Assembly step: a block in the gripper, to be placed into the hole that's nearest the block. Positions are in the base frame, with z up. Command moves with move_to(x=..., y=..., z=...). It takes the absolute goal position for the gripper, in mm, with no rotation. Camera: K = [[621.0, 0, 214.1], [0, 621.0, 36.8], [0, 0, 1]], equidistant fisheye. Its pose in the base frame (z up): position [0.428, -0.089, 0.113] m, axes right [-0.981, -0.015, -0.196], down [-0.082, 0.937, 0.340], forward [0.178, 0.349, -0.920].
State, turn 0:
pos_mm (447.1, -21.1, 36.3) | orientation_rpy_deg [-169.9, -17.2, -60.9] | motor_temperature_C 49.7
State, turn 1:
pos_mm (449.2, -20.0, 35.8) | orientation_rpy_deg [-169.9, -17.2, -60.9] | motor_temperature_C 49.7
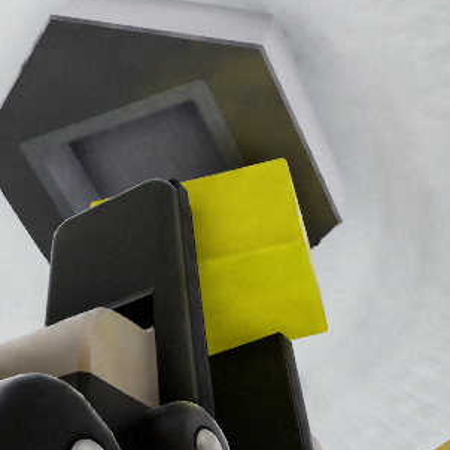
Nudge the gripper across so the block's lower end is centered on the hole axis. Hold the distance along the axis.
move_to(x=463.4, y=-19.0, z=35.8)

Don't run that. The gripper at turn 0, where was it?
(447.1, -21.1, 36.3)

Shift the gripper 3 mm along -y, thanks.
move_to(x=449.2, y=-23.0, z=35.8)
